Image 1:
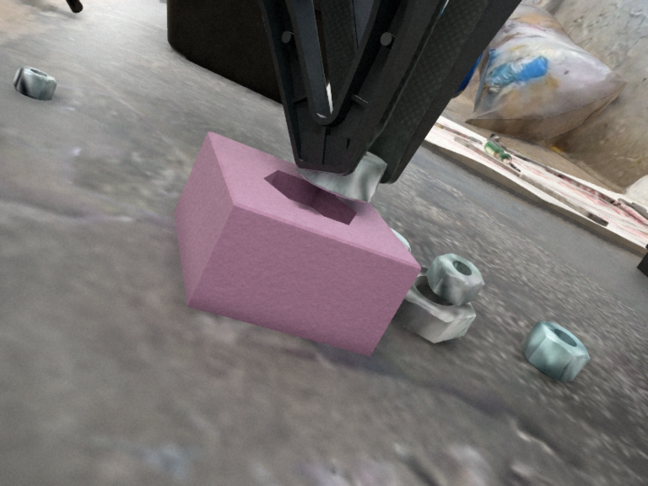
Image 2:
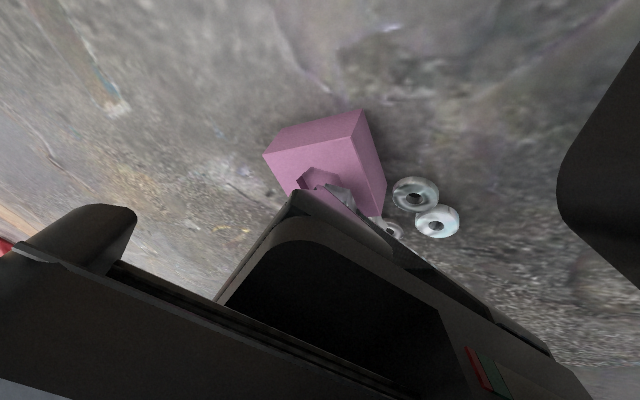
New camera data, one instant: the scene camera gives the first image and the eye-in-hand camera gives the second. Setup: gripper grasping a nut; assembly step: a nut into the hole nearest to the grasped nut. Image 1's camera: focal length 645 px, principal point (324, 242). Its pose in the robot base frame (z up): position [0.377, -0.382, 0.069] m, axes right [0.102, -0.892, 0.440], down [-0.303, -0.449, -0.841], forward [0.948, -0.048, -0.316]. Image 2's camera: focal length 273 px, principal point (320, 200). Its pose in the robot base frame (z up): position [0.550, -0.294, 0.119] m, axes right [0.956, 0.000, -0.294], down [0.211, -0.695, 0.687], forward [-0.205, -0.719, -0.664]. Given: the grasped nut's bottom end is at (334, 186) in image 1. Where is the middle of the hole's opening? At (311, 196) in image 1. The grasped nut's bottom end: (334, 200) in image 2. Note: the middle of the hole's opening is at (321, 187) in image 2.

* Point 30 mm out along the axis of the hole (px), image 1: (371, 77)
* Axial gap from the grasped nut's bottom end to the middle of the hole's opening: 2.7 mm
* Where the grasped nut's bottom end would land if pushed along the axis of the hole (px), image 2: (336, 196)
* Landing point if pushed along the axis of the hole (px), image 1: (329, 196)

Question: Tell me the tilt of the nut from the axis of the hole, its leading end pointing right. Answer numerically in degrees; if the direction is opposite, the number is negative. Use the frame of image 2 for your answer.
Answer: -1

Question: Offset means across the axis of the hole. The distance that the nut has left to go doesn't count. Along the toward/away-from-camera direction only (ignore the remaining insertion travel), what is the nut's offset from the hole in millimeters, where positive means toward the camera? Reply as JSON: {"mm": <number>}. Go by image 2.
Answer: {"mm": -1.8}

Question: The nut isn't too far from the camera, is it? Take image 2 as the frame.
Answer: Yes, it is.

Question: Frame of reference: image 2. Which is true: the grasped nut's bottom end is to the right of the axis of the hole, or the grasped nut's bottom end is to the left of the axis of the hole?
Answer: Right

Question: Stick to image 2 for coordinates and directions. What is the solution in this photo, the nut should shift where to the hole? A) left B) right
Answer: A

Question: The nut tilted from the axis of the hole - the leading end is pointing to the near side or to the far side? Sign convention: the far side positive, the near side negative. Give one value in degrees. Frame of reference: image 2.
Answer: 5

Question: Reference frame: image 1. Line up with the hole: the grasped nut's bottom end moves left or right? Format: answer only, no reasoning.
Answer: Left

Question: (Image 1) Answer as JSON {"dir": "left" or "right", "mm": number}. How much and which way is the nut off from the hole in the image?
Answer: {"dir": "right", "mm": 3.7}

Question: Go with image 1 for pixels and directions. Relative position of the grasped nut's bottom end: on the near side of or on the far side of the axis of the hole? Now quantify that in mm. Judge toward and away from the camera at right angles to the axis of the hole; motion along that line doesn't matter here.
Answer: Far side, 7.5 mm
